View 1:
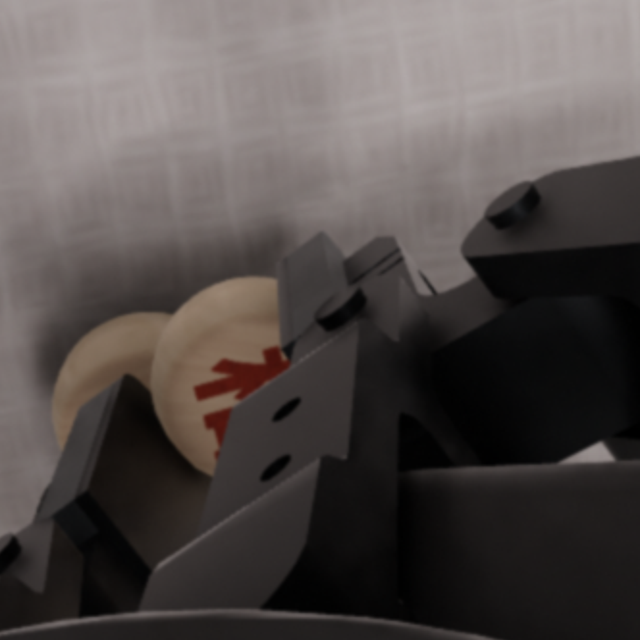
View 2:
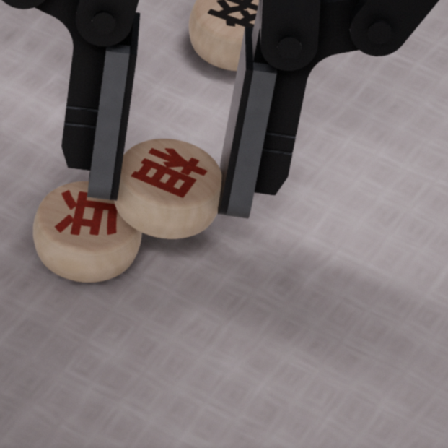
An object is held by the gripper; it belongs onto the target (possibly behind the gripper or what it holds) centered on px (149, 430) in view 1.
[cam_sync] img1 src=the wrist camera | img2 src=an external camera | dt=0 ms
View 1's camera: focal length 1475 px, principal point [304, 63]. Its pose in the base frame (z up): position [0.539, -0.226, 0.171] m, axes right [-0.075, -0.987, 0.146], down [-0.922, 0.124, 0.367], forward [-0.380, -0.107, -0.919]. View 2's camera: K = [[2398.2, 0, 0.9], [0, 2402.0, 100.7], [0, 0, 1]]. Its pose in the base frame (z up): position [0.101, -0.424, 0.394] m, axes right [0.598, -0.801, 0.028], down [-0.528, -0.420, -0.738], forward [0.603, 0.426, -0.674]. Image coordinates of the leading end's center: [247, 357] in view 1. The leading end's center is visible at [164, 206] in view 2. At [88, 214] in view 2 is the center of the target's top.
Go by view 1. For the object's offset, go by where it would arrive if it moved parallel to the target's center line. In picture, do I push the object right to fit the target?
No
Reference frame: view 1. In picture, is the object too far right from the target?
Yes
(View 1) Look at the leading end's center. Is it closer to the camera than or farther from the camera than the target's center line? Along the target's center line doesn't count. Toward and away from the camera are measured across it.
closer
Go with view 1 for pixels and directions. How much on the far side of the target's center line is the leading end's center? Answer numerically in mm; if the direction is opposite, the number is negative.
-10.3
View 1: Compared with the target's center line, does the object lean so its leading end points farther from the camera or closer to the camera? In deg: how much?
4° farther
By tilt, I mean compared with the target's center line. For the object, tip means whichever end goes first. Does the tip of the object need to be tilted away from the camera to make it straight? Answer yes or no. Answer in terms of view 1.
no
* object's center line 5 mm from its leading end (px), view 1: [252, 377]
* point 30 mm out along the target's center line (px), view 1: [162, 593]
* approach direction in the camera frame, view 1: [-0.15, -0.37, 0.92]
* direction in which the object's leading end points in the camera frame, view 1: [-0.16, -0.30, 0.94]
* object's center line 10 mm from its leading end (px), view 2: [170, 172]
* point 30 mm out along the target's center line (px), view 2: [95, 116]
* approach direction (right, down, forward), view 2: [-0.03, 0.74, 0.67]
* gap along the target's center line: 2.7 mm
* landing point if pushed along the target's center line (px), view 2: [164, 214]
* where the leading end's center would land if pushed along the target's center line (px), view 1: [245, 345]
